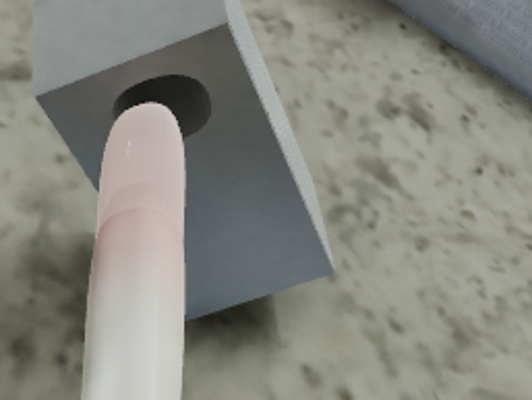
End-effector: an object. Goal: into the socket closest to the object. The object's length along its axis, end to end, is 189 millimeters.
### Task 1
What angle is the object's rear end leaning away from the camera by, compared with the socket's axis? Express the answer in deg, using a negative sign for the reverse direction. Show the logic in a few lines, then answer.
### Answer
If it were straight, the object would be seen about 39° from end-on
It's seen about 35° from end-on
Its rear end leans 39 - 35 = 4° nearer to the camera, so its leading end points further from the camera
So: -4
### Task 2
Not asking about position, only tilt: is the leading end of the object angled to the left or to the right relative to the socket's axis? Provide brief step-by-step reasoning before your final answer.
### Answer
Leading end at [146, 115]
30 mm back along its center line: [138, 251]
If it were straight, that would be at [161, 263]
The difference has a component of 21.3 px to the left
At about 7.7 px/mm, that's 21.3 / 7.7 = 2.8 mm
Its rear end leans asin(2.8 / 30) = 5° that way, so its leading end points to the right
So: right
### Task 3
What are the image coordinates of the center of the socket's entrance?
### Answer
[162, 111]
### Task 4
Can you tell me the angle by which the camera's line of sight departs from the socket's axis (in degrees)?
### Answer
39
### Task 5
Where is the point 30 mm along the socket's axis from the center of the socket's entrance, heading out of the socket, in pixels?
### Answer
[179, 257]
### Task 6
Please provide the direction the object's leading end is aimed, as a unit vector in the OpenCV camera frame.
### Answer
[-0.01, -0.72, 0.69]
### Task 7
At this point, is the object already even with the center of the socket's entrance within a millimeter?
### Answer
yes
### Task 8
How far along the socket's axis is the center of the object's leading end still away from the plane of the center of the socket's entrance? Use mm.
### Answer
0.7 mm
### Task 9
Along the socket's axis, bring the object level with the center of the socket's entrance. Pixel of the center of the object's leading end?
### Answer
[145, 112]
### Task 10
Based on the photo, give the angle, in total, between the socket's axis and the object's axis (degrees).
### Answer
7
